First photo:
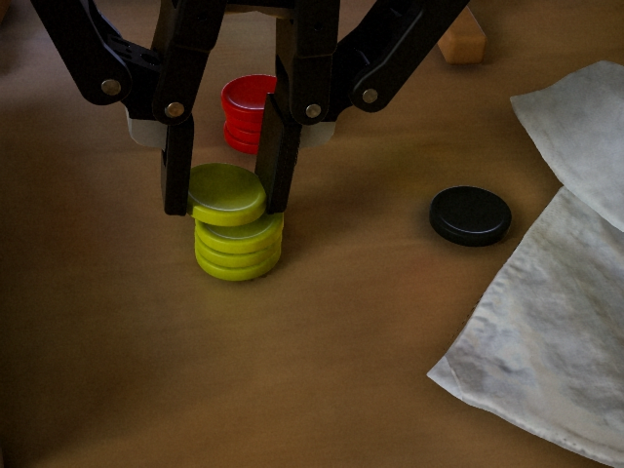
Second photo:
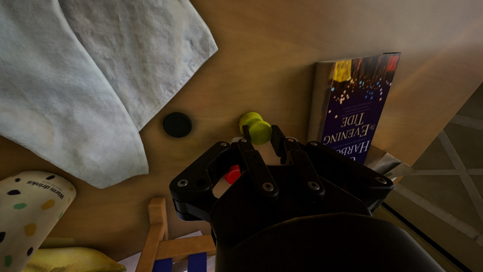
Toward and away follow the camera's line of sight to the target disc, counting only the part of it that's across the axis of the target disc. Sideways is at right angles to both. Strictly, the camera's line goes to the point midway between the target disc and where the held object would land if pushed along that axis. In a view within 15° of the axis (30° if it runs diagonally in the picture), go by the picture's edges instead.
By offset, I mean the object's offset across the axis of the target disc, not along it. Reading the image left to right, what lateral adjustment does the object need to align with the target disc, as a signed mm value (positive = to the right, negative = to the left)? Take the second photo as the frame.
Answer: -3 mm
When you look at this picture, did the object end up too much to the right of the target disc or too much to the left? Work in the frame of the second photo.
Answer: right
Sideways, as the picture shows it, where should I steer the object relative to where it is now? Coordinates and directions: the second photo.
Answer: Further left
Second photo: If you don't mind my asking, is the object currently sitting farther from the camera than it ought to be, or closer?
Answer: farther
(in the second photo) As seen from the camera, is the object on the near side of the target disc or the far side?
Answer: far
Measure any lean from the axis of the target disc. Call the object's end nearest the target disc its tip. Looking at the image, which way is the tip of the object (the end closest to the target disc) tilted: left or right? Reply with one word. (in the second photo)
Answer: right
